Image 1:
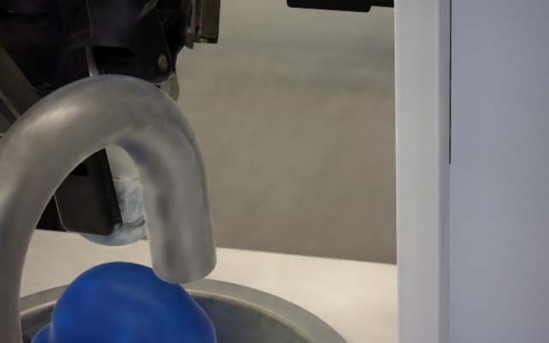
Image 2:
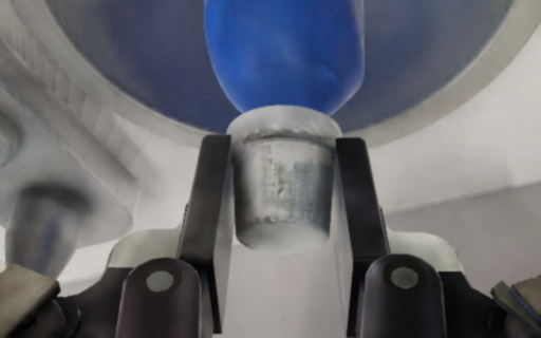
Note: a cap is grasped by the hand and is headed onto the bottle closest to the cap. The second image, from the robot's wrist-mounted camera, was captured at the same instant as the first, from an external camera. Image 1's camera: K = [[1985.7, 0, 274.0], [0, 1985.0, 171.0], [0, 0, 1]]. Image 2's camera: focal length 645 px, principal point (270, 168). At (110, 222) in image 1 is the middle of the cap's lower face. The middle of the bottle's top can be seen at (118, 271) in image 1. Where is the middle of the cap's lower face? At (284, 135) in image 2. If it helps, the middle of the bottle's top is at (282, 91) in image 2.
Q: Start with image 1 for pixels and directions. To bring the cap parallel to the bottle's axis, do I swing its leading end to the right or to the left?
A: right

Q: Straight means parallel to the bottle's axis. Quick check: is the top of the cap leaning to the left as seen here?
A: No.

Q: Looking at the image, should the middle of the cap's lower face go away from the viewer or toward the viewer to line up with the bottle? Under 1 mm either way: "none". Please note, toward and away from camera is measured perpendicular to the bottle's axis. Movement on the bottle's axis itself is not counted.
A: toward

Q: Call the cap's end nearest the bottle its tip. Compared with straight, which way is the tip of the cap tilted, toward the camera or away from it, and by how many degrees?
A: Away from the camera, 8.1°

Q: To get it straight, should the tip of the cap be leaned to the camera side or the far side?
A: Lean it 8.1° to the camera side.
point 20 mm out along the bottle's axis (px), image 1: (114, 218)
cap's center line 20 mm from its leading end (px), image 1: (116, 173)
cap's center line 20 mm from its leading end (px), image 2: (282, 219)
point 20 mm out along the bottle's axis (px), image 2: (280, 153)
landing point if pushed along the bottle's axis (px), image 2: (285, 82)
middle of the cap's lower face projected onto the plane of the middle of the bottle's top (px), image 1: (114, 267)
